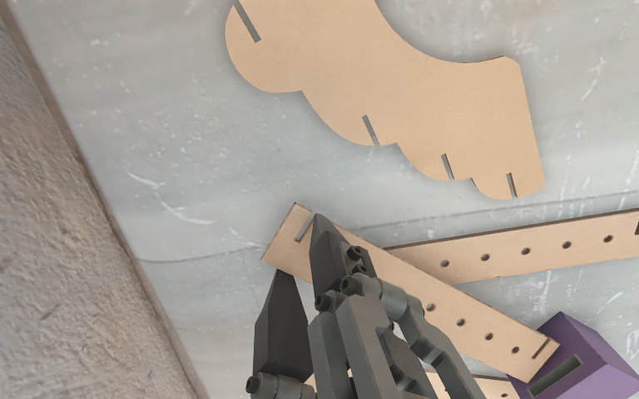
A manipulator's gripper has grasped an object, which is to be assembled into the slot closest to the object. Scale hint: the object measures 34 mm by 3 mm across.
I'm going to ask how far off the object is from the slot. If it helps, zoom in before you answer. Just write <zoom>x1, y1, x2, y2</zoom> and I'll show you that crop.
<zoom>360, 149, 610, 399</zoom>
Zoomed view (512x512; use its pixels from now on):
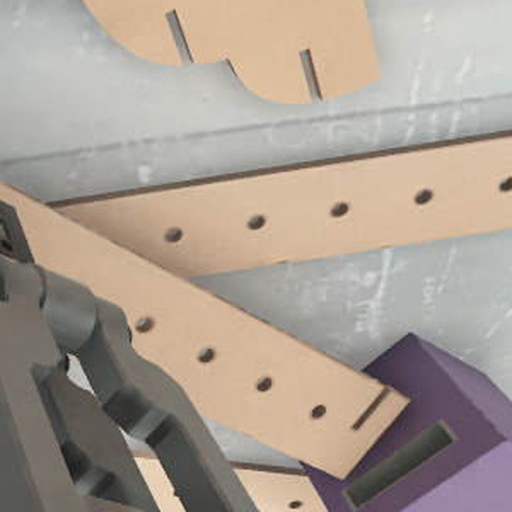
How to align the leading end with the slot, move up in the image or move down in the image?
Down
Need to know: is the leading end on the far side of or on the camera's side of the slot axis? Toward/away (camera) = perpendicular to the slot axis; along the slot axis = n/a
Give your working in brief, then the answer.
Leading end at (372, 436), slot at (396, 466)
Gap along the axis ≈ 3.7 mm
Pushed straight in, it lands at (380, 440)
Its miss has a component of 23.9 px away from the camera
Scale that way ≈ 3.41 px/mm
Offset = 23.9 / 3.41 = 7.0 mm
Final answer: Far side
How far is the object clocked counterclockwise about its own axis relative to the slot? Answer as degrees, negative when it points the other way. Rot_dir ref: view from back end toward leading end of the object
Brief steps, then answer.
Across its leading end, its midline runs from (339, 476) to (406, 396)
Matched to the slot, that would run from (332, 466) to (415, 405)
So it's rolled about 12° counterclockwise
Final answer: 12
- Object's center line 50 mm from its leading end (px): (263, 383)
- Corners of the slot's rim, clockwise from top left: (344, 489), (438, 422), (454, 441), (356, 508)
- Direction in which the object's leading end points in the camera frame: [0.84, 0.46, 0.28]
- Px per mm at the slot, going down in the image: 3.3
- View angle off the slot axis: 33°
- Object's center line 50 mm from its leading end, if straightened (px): (262, 384)
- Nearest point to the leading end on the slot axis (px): (389, 462)
